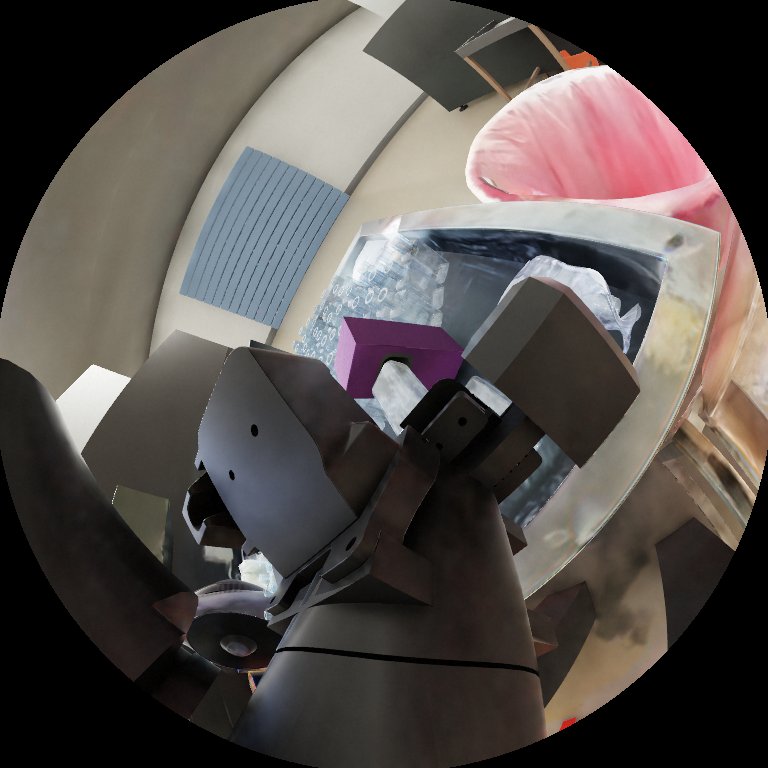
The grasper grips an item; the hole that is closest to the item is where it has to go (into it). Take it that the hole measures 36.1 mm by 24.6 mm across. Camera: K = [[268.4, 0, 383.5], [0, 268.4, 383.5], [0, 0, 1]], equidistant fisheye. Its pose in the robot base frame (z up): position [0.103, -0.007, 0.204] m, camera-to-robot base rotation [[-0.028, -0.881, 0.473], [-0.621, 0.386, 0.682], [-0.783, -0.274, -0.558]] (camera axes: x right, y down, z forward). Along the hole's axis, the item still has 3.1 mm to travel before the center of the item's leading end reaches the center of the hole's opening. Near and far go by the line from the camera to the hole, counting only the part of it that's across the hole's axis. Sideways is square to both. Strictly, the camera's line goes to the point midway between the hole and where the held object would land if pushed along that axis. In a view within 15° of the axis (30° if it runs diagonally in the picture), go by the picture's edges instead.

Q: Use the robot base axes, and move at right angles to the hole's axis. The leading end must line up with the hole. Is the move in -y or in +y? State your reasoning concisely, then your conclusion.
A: Move right ≈ 4.6 mm, along [0.40, -0.75, -0.52]
Move away from the camera ≈ 2.2 mm, along [-0.24, 0.46, -0.85]
y: 4.6 × -0.75 + 2.2 × 0.46 = -2.4 mm
Answer: -y

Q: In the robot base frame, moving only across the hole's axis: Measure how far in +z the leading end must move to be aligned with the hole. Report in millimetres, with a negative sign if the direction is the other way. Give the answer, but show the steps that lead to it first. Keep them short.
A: Move right ≈ 4.6 mm, along [0.40, -0.75, -0.52]
Move away from the camera ≈ 2.2 mm, along [-0.24, 0.46, -0.85]
z: 4.6 × -0.52 + 2.2 × -0.85 = -4.3 mm
Answer: -4.3

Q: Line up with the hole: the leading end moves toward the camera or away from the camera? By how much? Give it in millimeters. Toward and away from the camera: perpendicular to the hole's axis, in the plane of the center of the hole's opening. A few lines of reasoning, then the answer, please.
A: Leading end at (388, 378), hole at (393, 375)
Gap along the axis ≈ 3.1 mm
Pushed straight in, it lands at (387, 376)
Its miss has a component of 1.9 px toward the camera
Scale that way ≈ 0.88 px/mm
Offset = 1.9 / 0.88 = 2.2 mm
Answer: Away, 2.2 mm

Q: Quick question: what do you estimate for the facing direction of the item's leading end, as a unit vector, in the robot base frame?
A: [0.85, 0.53, 0.01]

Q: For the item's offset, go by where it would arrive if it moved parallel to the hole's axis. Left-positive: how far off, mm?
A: 4.6 mm

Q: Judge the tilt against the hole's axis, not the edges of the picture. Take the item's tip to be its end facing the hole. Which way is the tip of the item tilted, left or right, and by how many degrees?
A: Left, 4 degrees

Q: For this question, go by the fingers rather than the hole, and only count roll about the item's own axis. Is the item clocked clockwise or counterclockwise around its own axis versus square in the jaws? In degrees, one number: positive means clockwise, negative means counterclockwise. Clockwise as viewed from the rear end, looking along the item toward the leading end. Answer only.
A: -14

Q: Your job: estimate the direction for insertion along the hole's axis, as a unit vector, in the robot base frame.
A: [0.89, 0.46, 0.00]

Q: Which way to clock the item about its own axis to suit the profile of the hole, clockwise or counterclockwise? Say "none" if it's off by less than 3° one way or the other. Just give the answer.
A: Counterclockwise

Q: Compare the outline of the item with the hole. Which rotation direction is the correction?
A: Counterclockwise

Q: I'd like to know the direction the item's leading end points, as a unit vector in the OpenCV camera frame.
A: [-0.36, -0.55, 0.75]

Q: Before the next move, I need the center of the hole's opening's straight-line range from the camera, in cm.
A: 22.9 cm
